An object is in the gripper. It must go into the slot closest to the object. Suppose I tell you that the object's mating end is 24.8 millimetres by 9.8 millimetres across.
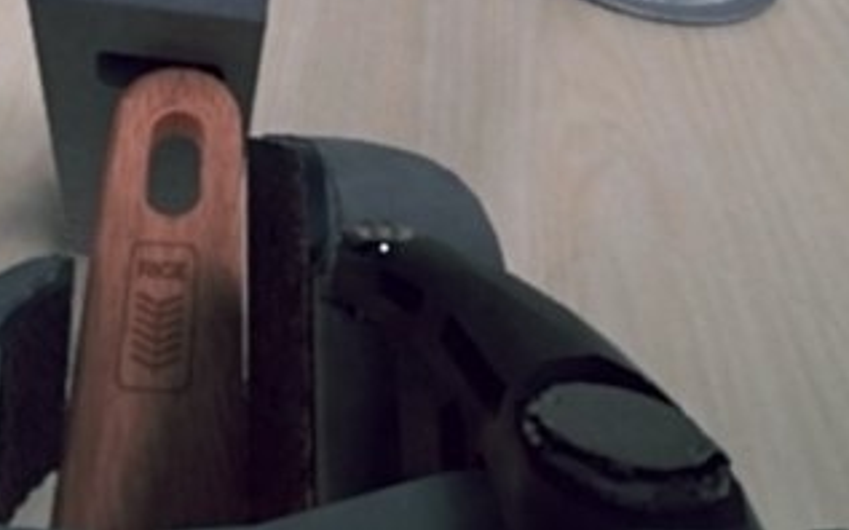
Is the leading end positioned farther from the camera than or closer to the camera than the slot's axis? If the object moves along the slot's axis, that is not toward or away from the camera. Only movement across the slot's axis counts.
closer

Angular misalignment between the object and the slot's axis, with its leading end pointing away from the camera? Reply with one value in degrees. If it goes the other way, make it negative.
-1

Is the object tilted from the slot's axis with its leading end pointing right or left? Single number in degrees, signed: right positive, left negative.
-5

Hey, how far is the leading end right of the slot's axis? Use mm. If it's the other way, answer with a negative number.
4.5

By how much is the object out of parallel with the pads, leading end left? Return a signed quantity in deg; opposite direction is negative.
-3
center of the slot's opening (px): (159, 76)
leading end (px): (180, 77)
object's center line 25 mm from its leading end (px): (172, 196)
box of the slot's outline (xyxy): [95, 51, 224, 99]
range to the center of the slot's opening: 14.8 cm
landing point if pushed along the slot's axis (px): (182, 70)
